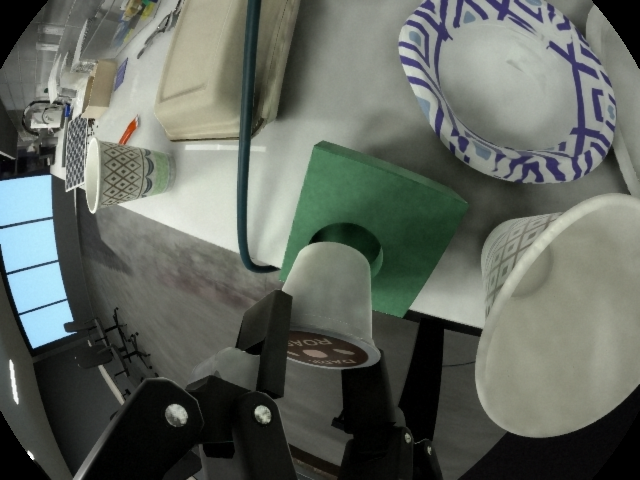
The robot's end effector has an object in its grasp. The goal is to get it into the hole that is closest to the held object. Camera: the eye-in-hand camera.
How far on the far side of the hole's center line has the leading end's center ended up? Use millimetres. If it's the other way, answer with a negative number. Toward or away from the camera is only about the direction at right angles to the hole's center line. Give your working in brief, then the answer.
Leading end at (333, 267), hole at (344, 257)
Gap along the axis ≈ 15.5 mm
Pushed straight in, it lands at (336, 251)
Its miss has a component of 4.9 px toward the camera
Scale that way ≈ 1.55 px/mm
Offset = 4.9 / 1.55 = 3.2 mm
=> -3.2

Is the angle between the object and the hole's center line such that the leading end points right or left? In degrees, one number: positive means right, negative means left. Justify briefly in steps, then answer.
Leading end at (333, 267)
30 mm back along its center line: (322, 321)
If it were straight, that would be at (324, 308)
The difference has a component of 0.8 px left
At about 2.42 px/mm, that's 0.8 / 2.42 = 0.3 mm
Its back end leans asin(0.3 / 30) = 1° that way, so its leading end points right
=> +1

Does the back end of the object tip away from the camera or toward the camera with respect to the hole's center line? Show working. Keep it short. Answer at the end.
If it were straight, the object would be seen about 34° from end-on
It's seen about 53° from end-on
Its back end leans 53 - 34 = 19° away from the camera, so its leading end points toward the camera
=> away
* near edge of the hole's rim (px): (350, 222)
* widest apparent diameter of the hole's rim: 77 px
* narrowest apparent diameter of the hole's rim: 65 px
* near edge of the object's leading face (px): (336, 241)
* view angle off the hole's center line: 32 degrees
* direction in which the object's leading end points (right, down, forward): [0.18, -0.71, 0.68]
